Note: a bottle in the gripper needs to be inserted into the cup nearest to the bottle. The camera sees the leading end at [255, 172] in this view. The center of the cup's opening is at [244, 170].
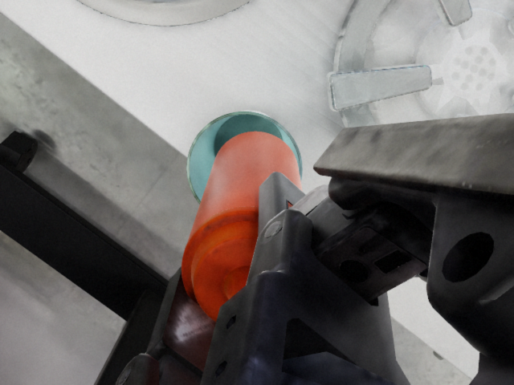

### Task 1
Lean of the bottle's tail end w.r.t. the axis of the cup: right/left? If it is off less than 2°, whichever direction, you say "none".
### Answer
none
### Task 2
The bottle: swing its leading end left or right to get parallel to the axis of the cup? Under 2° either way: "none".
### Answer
none
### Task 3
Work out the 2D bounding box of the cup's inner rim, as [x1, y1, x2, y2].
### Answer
[189, 114, 299, 223]
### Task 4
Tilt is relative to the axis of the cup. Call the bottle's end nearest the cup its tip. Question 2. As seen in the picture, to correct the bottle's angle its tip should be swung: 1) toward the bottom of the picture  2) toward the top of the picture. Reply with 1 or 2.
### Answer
1
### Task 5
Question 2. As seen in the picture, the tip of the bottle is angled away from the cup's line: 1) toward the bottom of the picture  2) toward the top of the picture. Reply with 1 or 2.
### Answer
2
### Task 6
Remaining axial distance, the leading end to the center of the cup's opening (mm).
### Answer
Hard to tell when looking along the axis: about 1 to 25 mm. A side view would help.
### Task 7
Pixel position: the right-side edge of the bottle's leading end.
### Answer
[298, 172]
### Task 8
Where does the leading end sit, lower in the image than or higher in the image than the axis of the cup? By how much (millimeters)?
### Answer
Lower, 0.1 mm
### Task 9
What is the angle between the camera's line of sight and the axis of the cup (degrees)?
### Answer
10.5°
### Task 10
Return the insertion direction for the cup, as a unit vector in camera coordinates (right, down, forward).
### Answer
[0.01, -0.22, 0.98]
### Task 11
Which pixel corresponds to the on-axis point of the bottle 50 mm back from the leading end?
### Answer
[252, 221]
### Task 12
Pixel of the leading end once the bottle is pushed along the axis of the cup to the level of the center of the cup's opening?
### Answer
[255, 170]
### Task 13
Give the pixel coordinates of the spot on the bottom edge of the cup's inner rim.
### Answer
[244, 223]
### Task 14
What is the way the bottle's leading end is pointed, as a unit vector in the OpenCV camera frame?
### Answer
[0.02, -0.34, 0.94]
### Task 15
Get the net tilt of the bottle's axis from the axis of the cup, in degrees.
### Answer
7.5°
